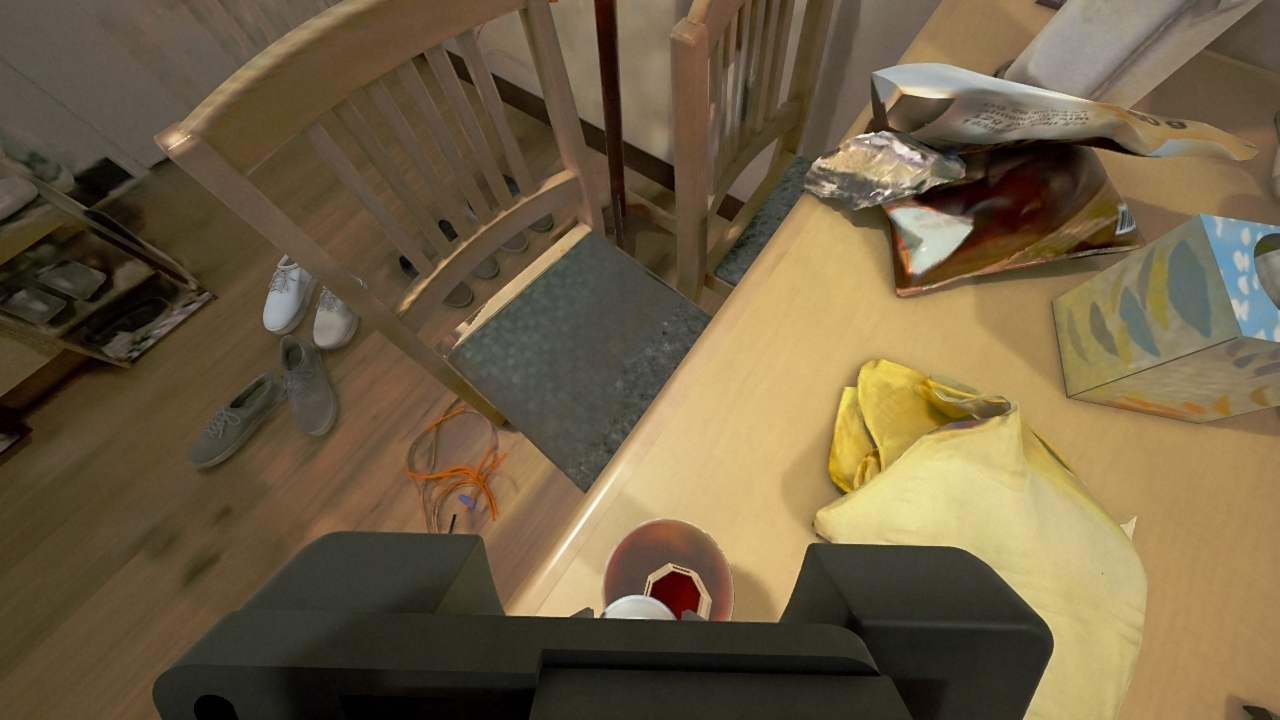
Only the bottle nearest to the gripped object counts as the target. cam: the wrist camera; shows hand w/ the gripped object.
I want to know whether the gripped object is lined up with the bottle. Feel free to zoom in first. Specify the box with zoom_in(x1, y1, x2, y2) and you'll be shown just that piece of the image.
zoom_in(460, 450, 730, 720)
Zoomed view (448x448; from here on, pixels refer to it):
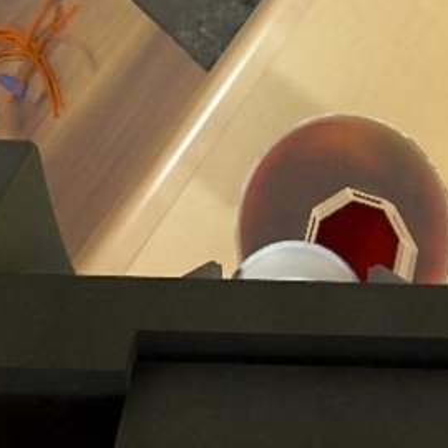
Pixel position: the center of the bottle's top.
(360, 256)
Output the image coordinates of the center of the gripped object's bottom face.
(293, 323)
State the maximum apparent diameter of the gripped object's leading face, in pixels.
173
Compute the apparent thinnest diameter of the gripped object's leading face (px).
152
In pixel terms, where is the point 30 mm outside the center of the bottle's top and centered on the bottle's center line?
(373, 279)
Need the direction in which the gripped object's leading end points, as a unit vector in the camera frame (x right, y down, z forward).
[0.00, 0.25, 0.97]
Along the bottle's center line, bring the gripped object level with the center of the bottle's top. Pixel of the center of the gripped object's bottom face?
(294, 317)
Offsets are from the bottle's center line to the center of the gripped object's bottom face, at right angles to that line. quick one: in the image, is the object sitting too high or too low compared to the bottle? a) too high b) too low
b
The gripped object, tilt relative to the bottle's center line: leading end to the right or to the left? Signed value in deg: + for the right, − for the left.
0
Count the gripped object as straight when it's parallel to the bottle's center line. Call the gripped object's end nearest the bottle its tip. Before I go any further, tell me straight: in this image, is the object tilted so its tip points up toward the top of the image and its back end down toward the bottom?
Yes
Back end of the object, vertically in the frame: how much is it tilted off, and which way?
8°, down
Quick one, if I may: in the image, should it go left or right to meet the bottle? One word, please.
right
